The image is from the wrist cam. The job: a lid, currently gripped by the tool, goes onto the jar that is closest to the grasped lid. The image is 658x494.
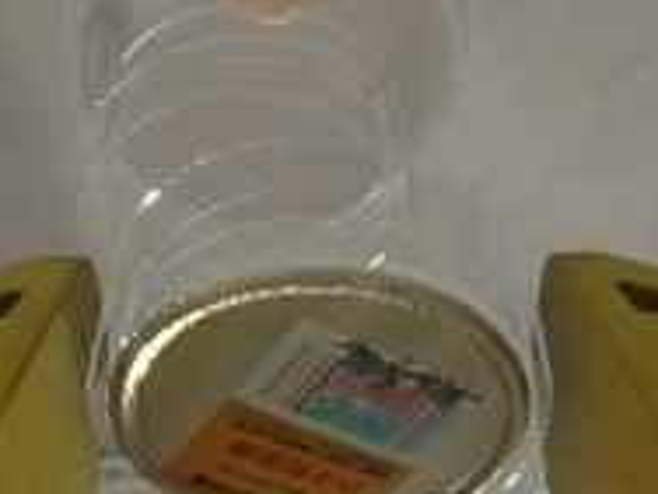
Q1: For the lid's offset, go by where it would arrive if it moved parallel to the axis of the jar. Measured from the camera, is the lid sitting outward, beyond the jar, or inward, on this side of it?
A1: Outward

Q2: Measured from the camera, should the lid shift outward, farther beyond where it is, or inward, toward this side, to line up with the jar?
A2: Inward

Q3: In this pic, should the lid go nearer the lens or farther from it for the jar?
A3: Nearer

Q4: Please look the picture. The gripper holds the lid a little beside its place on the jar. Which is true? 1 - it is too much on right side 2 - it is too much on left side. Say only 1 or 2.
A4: 1

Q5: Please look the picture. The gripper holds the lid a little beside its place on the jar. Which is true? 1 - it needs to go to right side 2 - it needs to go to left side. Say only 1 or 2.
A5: 2
